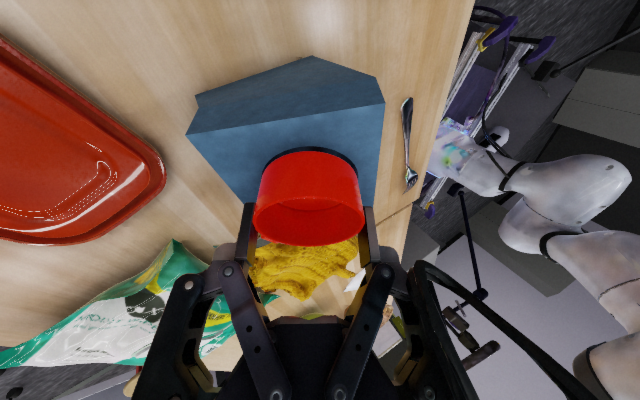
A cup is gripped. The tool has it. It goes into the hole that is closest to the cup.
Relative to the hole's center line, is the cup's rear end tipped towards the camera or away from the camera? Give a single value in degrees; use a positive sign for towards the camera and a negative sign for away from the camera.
-1

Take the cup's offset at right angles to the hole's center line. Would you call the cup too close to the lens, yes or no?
Yes
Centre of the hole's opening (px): [310, 183]
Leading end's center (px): [310, 184]
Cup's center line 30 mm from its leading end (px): [309, 219]
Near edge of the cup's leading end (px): [309, 149]
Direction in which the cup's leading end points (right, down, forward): [-0.02, -0.84, 0.55]
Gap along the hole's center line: 4.4 mm
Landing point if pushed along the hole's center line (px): [310, 180]
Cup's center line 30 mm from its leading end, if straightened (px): [310, 219]
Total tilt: 1°
